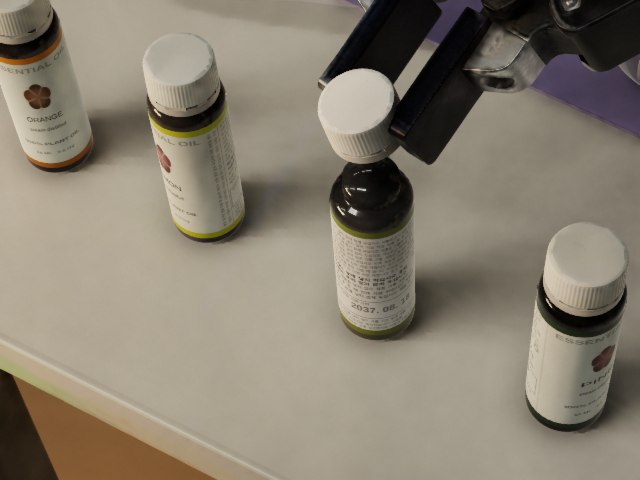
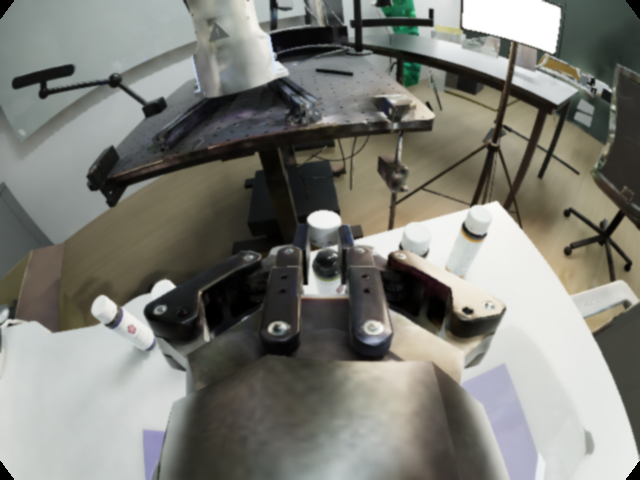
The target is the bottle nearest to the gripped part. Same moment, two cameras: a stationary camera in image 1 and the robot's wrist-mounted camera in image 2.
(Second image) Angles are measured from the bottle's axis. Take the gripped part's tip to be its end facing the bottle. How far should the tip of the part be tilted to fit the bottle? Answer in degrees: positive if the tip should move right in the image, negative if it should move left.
+7°
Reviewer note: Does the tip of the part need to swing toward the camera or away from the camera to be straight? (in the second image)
The tip needs to swing 11° away from the camera.
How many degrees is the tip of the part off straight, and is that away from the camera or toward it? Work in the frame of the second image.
11°, toward the camera
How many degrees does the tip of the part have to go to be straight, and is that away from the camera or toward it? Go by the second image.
11°, away from the camera
